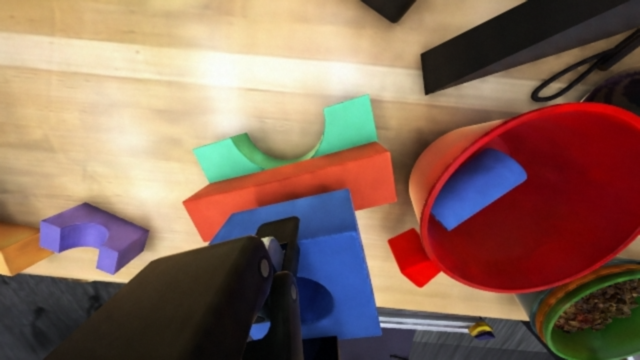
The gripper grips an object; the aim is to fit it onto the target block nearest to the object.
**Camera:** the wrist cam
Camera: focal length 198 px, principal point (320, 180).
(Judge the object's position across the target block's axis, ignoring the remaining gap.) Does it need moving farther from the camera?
No.

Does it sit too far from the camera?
Yes.

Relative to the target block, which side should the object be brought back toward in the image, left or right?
Left

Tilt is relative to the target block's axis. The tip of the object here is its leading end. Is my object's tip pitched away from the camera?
No.

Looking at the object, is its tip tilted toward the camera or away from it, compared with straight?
toward

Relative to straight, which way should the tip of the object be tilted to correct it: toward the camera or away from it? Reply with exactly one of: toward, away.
away
